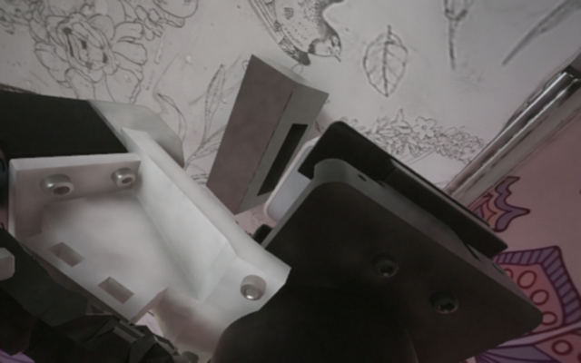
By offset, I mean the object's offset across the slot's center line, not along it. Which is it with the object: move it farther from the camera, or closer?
Move it farther from the camera, 18.6 mm.

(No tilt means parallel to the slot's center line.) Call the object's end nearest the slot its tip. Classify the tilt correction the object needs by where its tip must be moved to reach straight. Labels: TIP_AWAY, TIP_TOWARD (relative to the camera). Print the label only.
TIP_AWAY

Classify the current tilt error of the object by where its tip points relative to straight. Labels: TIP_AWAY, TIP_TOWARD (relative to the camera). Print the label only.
TIP_TOWARD

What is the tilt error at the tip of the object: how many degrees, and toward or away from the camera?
13° toward the camera
